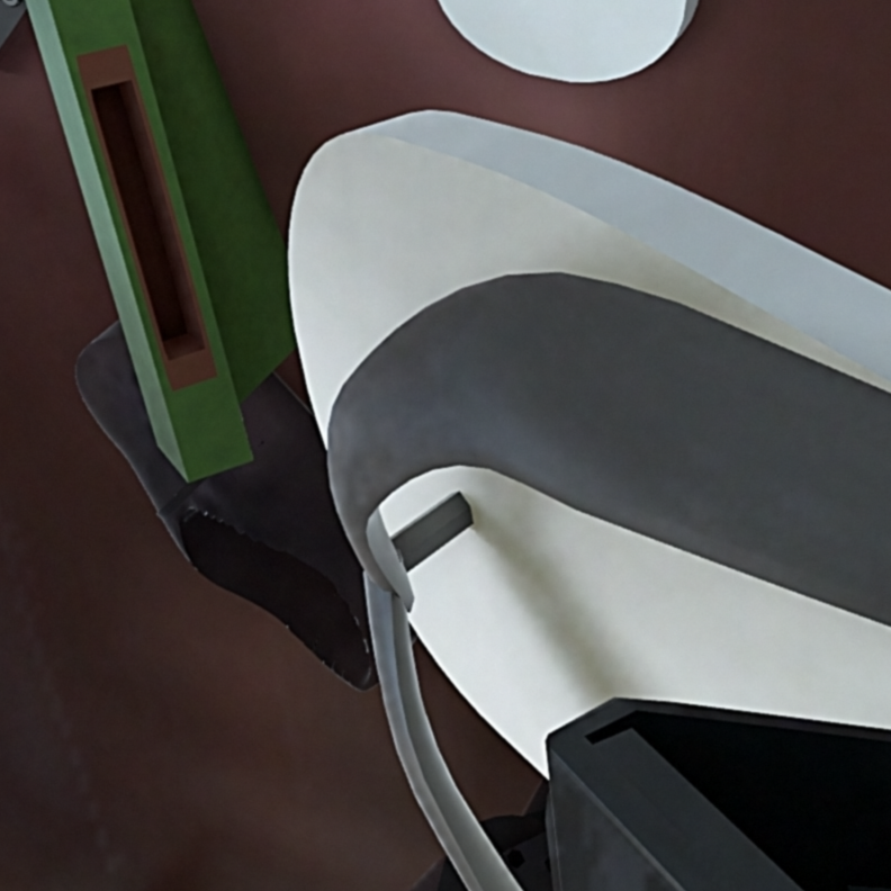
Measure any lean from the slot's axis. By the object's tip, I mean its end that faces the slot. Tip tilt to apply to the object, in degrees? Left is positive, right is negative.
-7°

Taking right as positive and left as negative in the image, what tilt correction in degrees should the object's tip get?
7°

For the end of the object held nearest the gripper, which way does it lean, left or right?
right

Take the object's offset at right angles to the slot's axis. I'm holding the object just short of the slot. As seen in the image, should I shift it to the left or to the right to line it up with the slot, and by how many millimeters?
To the right, 9.0 mm

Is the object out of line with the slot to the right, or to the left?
left

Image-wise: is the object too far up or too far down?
Too far up

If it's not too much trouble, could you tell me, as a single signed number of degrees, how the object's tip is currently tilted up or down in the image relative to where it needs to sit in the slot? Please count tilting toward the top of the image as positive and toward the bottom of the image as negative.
+4°

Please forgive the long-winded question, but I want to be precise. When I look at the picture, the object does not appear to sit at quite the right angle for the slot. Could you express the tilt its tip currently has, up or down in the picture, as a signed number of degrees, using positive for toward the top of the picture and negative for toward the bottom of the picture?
+4°

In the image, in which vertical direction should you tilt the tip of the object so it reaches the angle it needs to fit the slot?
Down
